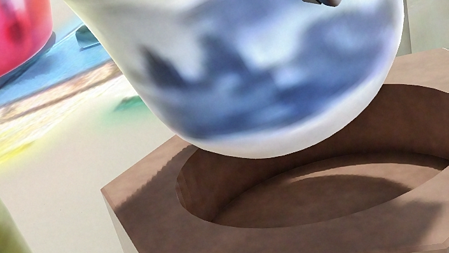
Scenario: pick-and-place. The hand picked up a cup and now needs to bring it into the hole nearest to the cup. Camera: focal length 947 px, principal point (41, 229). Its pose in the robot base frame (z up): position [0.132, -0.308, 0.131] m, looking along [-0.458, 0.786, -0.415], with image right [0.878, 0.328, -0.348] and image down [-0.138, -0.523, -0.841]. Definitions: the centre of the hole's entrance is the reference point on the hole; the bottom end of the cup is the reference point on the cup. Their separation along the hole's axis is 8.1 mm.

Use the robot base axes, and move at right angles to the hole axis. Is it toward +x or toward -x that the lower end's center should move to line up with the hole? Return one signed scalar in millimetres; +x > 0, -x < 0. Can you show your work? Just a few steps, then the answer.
Move to the right ≈ 0.8 mm, along [0.98, 0.21, 0.00]
Move further from the camera ≈ -14.2 mm, along [-0.21, 0.98, 0.00]
x: 0.8 × 0.98 + -14.2 × -0.21 = 3.8 mm
=> 3.8

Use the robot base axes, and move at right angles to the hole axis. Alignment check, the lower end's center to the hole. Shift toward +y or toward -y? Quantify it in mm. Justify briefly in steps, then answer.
Move to the right ≈ 0.8 mm, along [0.98, 0.21, 0.00]
Move further from the camera ≈ -14.2 mm, along [-0.21, 0.98, 0.00]
y: 0.8 × 0.21 + -14.2 × 0.98 = -13.7 mm
=> 13.7 mm -y

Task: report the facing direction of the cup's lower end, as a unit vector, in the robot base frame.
[0.14, 0.29, -0.95]

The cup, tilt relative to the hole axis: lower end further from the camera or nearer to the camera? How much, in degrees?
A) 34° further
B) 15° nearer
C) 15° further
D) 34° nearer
C

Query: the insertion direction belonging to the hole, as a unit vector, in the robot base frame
[0.00, 0.00, -1.00]

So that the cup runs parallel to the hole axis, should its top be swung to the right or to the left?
right

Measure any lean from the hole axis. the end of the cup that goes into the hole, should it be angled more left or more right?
left

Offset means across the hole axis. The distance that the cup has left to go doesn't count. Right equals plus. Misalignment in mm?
-0.8 mm

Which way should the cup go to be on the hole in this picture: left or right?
right

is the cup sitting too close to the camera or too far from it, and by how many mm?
too far from the camera, 14.2 mm

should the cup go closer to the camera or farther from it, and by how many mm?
closer to the camera, 14.2 mm
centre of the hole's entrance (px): (316, 149)
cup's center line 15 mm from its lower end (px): (269, 43)
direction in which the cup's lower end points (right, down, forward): [0.55, 0.63, 0.55]
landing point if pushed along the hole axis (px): (305, 124)
